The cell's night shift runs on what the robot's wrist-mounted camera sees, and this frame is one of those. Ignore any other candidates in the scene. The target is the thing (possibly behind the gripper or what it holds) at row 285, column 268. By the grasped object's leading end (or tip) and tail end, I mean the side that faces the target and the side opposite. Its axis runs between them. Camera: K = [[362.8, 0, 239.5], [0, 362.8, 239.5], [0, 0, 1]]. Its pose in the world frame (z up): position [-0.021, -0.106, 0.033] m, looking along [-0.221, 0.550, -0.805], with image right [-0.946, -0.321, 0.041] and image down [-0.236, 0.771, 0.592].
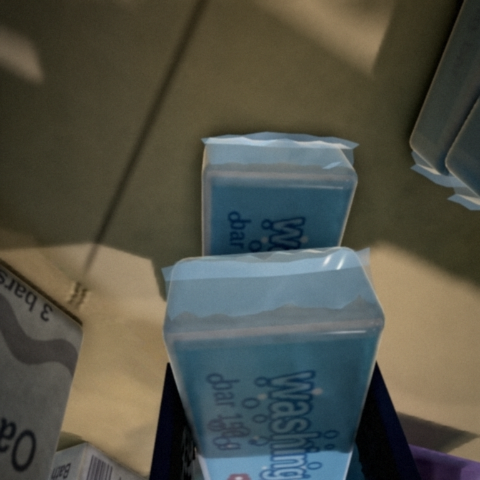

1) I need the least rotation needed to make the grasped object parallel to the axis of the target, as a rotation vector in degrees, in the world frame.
[0, 0, 0]
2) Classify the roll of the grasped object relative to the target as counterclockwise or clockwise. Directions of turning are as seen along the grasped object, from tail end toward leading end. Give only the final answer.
Counterclockwise
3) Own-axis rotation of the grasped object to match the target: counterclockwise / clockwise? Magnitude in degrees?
Clockwise, 7°
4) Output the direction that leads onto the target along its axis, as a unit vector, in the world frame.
[0.00, 0.00, -1.00]
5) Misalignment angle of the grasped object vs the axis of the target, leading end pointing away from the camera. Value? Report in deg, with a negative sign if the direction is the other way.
0
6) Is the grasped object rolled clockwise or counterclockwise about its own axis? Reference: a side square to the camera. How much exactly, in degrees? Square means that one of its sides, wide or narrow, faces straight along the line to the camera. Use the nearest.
Clockwise, 3°
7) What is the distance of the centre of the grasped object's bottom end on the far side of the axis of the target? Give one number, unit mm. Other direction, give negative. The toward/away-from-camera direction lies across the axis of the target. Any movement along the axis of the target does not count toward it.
11
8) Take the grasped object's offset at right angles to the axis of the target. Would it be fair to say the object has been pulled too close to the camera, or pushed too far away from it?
pushed
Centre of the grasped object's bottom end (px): (267,354)
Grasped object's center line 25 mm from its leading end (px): (275,424)
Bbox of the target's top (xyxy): [206, 173, 358, 360]
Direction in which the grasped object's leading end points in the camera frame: [-0.04, -0.59, 0.81]
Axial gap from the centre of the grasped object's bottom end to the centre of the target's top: 23 mm
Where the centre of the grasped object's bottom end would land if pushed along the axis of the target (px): (261,306)
